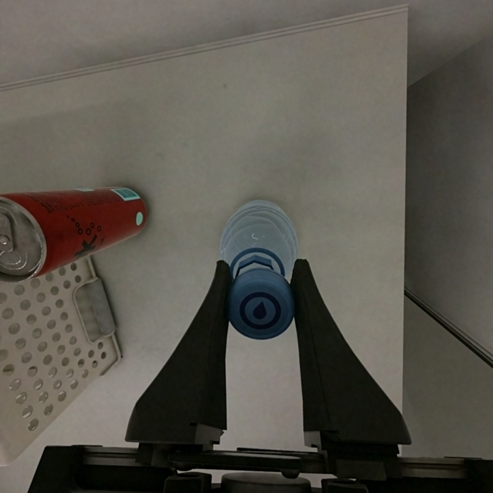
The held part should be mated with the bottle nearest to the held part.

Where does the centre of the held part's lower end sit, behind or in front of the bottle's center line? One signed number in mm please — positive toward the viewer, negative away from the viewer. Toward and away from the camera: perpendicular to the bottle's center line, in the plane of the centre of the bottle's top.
-1.5
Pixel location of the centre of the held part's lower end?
[260, 297]
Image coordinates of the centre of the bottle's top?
[256, 282]
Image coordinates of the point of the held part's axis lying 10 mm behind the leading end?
[260, 307]
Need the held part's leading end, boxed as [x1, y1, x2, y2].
[228, 267, 293, 326]
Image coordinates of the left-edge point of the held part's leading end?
[228, 295]
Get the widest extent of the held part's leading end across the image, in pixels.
64
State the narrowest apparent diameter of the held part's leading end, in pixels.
58
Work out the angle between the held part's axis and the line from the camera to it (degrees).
26
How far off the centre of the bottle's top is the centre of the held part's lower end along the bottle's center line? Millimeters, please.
15.0 mm
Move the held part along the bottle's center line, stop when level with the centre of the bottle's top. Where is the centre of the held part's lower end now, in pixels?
[261, 285]
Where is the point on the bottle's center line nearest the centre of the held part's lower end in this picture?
[255, 294]
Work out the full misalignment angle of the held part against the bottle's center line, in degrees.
0
